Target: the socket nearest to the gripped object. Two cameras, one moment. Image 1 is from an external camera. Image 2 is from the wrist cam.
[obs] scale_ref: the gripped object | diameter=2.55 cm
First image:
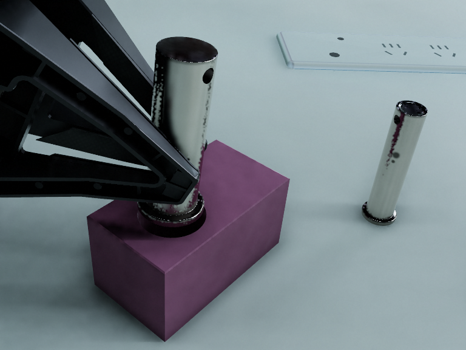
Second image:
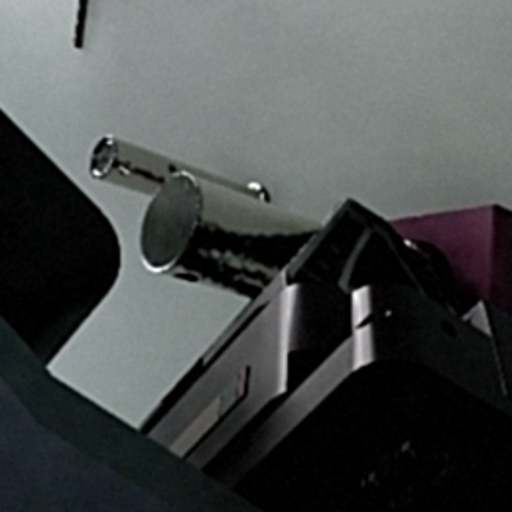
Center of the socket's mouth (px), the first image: [172, 213]
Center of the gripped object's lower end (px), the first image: [170, 205]
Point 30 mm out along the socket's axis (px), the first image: [172, 150]
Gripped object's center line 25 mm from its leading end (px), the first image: [176, 152]
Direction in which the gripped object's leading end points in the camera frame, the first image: [-0.15, 0.80, 0.58]
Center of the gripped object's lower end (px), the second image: [398, 295]
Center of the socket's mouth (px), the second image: [408, 295]
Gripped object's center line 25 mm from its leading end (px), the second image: [320, 270]
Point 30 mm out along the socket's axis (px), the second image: [321, 268]
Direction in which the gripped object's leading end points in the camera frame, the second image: [0.72, 0.29, 0.62]
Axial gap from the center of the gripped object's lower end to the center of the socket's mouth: 4 mm
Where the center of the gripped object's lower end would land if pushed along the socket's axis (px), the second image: [408, 298]
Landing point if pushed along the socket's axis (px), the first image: [170, 213]
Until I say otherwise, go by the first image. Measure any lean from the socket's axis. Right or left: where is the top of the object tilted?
right
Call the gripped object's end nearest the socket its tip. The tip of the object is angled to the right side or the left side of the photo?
It is angled to the left side.
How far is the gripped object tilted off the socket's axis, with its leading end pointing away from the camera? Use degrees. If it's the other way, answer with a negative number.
-2
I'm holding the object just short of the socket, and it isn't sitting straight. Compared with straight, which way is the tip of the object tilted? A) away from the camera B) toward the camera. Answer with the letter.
B
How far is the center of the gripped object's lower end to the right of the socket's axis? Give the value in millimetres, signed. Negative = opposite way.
-1
